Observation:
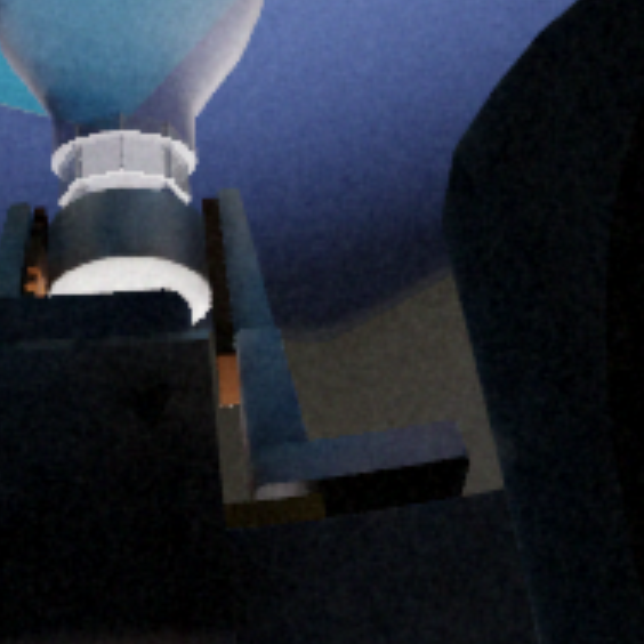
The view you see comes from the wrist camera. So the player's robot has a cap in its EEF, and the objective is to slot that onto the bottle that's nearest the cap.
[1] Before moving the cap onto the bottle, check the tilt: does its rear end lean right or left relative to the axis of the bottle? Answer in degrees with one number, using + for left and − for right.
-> 0
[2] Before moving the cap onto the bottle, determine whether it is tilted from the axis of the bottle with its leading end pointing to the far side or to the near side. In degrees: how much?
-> Far side, 12 degrees
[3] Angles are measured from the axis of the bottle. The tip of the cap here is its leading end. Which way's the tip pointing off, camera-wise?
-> Away from the camera.
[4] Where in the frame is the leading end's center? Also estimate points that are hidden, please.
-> (127, 233)
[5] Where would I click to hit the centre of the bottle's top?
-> (124, 201)
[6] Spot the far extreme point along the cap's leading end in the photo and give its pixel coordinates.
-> (128, 277)
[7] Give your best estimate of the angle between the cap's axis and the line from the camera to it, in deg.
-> 53 degrees
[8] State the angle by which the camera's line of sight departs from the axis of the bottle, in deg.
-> 63 degrees
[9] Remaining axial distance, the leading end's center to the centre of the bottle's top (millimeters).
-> 5.0 mm
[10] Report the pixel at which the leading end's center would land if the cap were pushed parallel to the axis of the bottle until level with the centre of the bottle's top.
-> (127, 209)
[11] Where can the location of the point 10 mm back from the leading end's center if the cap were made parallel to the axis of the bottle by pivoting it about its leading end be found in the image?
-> (128, 281)
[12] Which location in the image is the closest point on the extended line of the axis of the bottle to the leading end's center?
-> (125, 225)
